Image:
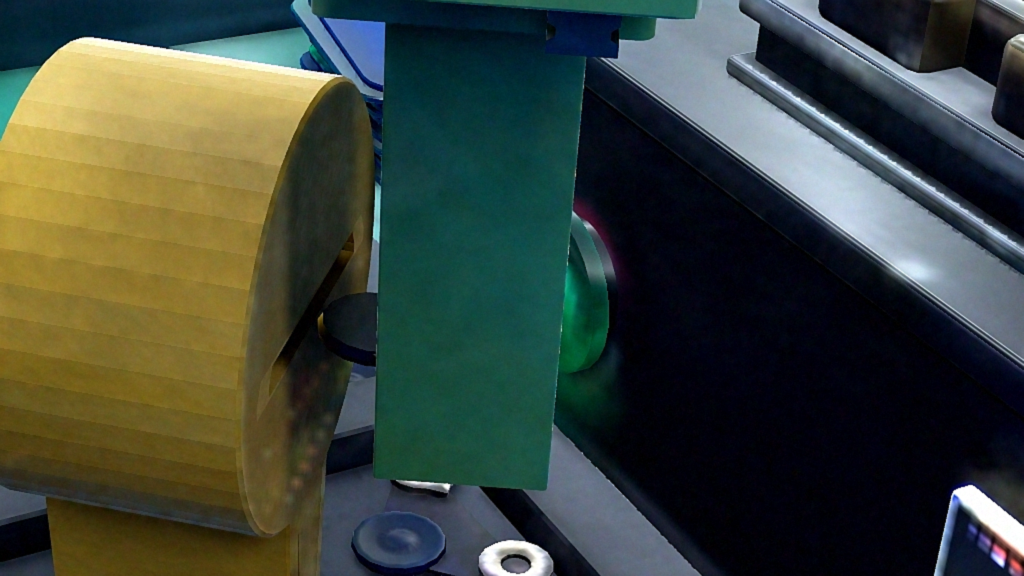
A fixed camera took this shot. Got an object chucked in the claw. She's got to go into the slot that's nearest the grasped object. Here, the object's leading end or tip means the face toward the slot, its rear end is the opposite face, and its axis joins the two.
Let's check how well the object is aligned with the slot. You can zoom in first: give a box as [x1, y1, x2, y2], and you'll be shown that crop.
[150, 180, 470, 500]
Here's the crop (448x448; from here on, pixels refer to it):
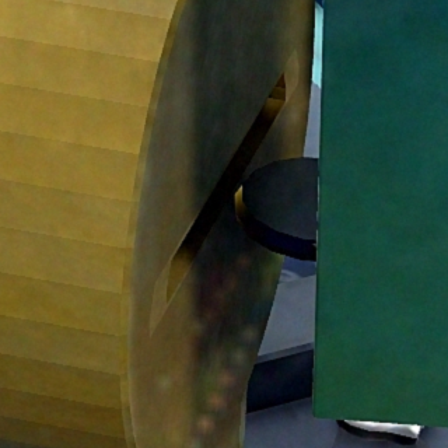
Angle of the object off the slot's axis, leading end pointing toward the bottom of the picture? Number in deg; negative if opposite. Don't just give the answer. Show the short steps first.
Leading end at [235, 193]
10 mm back along its center line: [326, 210]
If it were straight, that would be at [325, 208]
The difference has a component of 1.9 px toward the bottom of the picture
At about 9.37 px/mm, that's 1.9 / 9.37 = 0.2 mm
Its rear end leans asin(0.2 / 10) = 1° that way, so its leading end points toward the top of the picture
So: -1
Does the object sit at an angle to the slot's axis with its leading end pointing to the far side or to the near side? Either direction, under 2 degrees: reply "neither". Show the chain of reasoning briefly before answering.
Leading end at [235, 193]
10 mm back along its center line: [326, 210]
If it were straight, that would be at [325, 208]
The difference has a component of 2.2 px to the far side
At about 1.92 px/mm, that's 2.2 / 1.92 = 1.1 mm
Its rear end leans asin(1.1 / 10) = 6° that way, so its leading end points to the near side
So: Near side
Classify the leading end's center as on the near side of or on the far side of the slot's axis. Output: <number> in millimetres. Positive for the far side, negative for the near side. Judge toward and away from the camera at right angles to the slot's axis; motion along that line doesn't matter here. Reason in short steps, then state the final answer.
Leading end at [235, 193], slot at [230, 179]
Gap along the axis ≈ 1.3 mm
Pushed straight in, it lands at [223, 191]
Its miss has a component of 4.5 px to the near side
Scale that way ≈ 2.23 px/mm
Offset = 4.5 / 2.23 = 2.0 mm
So: -2.0
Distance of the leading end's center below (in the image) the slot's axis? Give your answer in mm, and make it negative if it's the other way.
1.4
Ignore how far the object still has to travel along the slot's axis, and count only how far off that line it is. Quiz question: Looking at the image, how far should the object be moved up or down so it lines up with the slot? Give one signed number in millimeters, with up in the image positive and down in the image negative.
+1.4 mm
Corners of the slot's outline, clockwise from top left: [286, 66], [285, 100], [166, 305], [166, 267]
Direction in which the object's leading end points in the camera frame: [-0.98, -0.19, 0.03]
